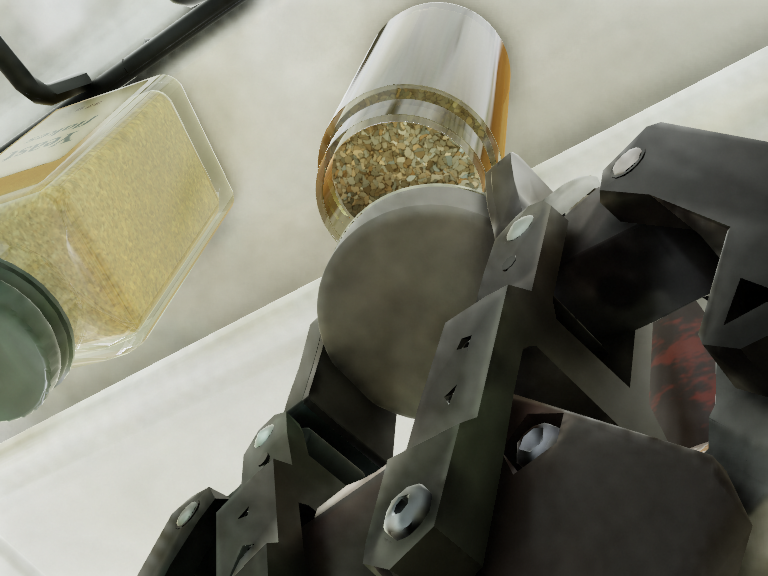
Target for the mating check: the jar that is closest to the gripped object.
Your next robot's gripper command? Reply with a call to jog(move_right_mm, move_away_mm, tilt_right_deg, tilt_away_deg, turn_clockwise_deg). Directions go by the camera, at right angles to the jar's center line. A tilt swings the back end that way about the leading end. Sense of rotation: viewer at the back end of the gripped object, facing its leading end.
jog(-12.1, -5.3, 2, 9, 0)
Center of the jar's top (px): (401, 198)
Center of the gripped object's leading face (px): (439, 292)
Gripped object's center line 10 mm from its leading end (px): (434, 313)
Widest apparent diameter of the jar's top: 178 px
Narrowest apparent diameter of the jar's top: 157 px
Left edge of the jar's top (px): (315, 179)
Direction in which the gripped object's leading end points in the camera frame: [0.15, -0.39, 0.91]
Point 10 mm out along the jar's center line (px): (395, 219)
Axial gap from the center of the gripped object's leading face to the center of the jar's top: 25 mm
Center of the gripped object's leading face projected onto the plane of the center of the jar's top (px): (450, 231)
